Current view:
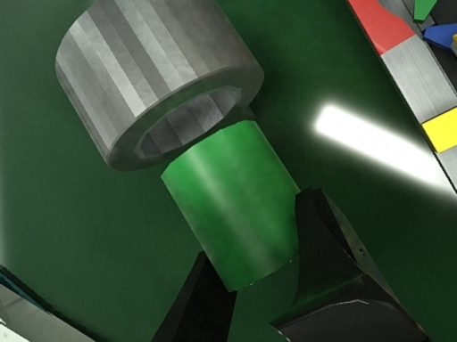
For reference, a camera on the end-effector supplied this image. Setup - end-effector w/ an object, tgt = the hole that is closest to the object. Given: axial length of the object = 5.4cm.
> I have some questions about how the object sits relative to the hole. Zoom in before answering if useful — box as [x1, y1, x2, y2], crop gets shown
[100, 30, 370, 300]
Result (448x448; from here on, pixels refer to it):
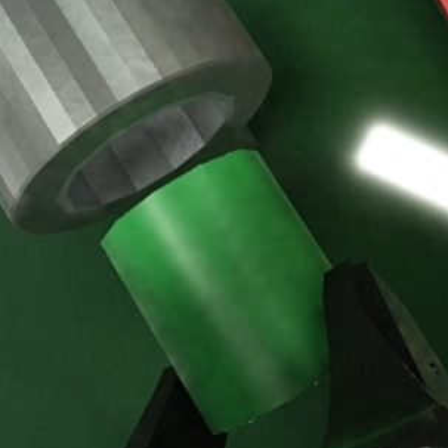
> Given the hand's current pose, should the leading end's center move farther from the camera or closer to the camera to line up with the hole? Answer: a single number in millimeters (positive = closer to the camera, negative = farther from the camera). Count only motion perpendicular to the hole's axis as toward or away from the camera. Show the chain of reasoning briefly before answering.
Leading end at (180, 200), hole at (149, 156)
Gap along the axis ≈ 13.2 mm
Pushed straight in, it lands at (154, 159)
Its miss has a component of 5.3 px farther from the camera
Scale that way ≈ 1.15 px/mm
Offset = 5.3 / 1.15 = 4.6 mm
=> 4.6
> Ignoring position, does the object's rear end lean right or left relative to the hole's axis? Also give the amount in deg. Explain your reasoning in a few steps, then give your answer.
Leading end at (180, 200)
50 mm back along its center line: (282, 366)
If it were straight, that would be at (283, 366)
The difference has a component of 1.0 px left
At about 3.99 px/mm, that's 1.0 / 3.99 = 0.3 mm
Its rear end leans asin(0.3 / 50) = 0° that way
=> 0 degrees
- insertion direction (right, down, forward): [-0.53, -0.84, 0.14]
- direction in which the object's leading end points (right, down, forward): [-0.52, -0.84, 0.13]
